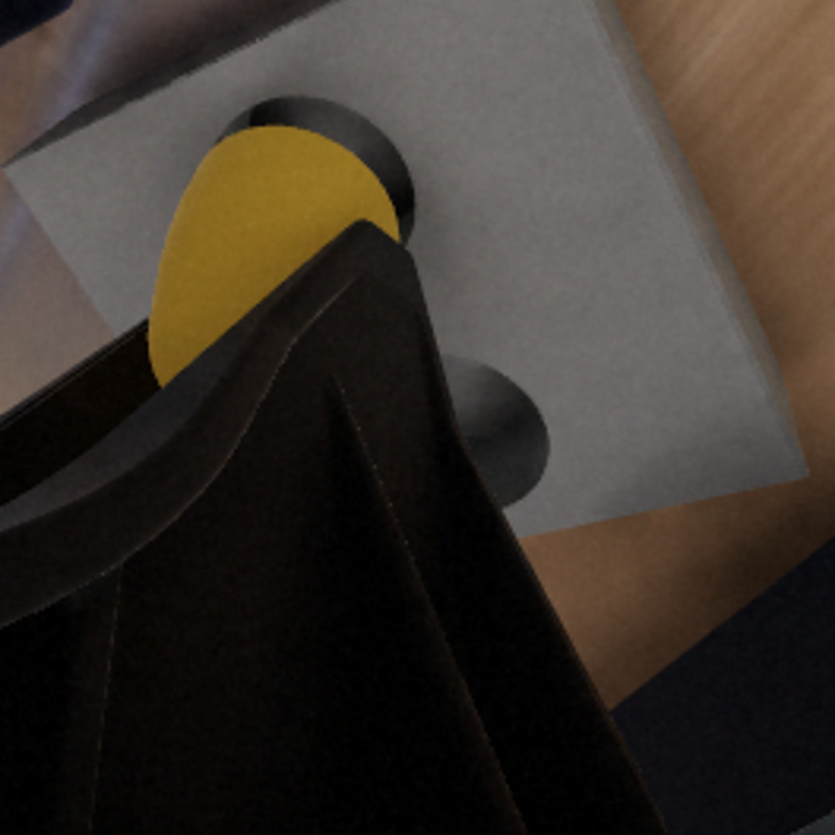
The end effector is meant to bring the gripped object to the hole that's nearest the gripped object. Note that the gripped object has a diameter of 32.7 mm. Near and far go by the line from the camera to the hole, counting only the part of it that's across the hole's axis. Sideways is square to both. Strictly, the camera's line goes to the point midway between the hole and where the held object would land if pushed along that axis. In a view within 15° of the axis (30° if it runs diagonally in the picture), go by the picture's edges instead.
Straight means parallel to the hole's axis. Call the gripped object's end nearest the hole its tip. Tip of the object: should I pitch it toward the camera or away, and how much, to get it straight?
Away, 4.0°

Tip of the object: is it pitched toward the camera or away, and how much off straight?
Toward, 4.0°
